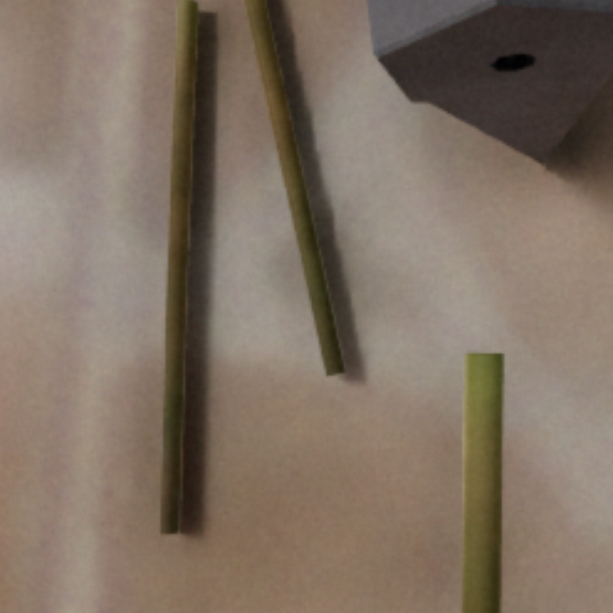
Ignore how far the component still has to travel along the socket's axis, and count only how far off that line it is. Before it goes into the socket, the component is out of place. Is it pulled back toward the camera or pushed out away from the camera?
Pulled back
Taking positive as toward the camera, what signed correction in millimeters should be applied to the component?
-5.0 mm
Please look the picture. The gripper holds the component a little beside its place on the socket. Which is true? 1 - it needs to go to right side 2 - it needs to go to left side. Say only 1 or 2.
1
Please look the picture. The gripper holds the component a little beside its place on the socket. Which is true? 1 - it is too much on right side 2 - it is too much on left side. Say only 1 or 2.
2
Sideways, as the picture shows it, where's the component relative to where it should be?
Too far left
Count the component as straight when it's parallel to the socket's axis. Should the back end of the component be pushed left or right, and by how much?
Right, 8°
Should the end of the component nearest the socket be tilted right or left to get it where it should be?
left
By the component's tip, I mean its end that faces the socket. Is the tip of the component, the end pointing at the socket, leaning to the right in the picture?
Yes
